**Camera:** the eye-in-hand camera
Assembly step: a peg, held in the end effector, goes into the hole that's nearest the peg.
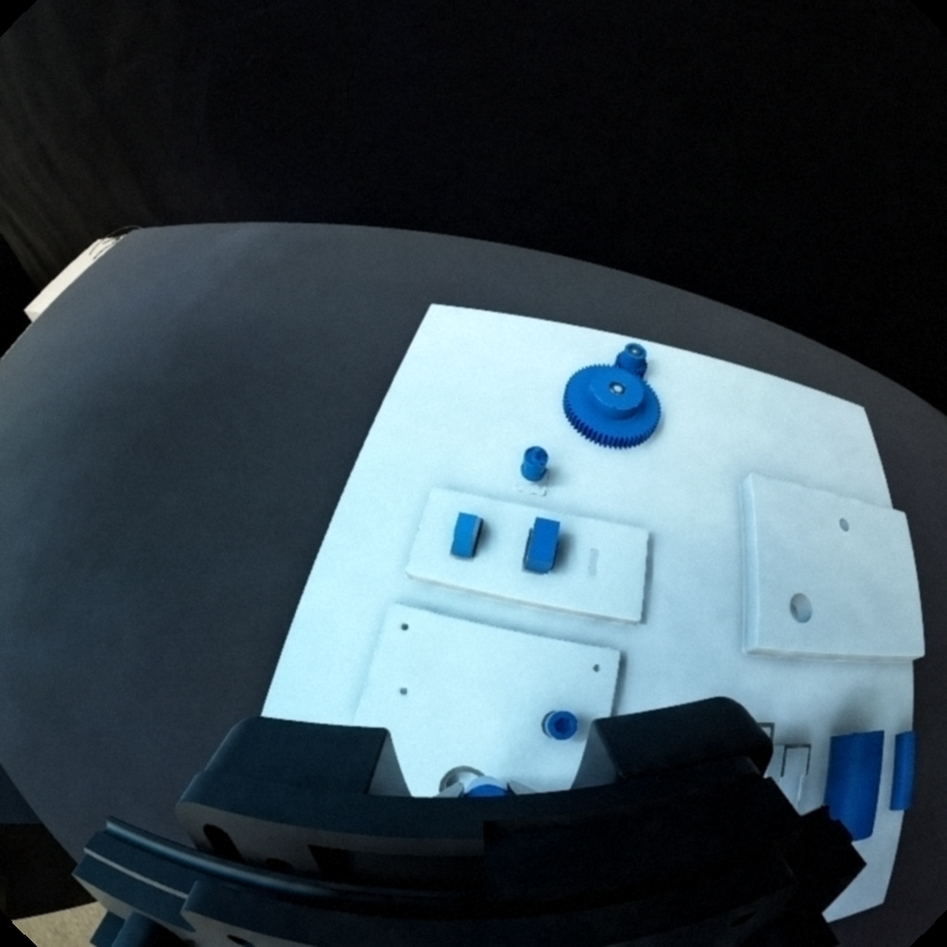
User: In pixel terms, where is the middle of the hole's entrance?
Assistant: (464, 790)

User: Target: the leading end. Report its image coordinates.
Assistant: (485, 793)

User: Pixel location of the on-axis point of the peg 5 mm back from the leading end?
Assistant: (485, 795)

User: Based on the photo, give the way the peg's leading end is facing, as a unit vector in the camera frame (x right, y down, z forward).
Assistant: [0.02, 0.58, 0.81]

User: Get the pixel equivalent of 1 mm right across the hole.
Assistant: 2.3

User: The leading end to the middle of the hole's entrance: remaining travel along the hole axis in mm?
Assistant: Hard to tell when looking along the axis: roughly 0 to 20 mm. A side view would settle it.

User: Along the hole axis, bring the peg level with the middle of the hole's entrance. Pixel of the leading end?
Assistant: (485, 787)

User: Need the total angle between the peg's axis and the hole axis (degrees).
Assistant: 4
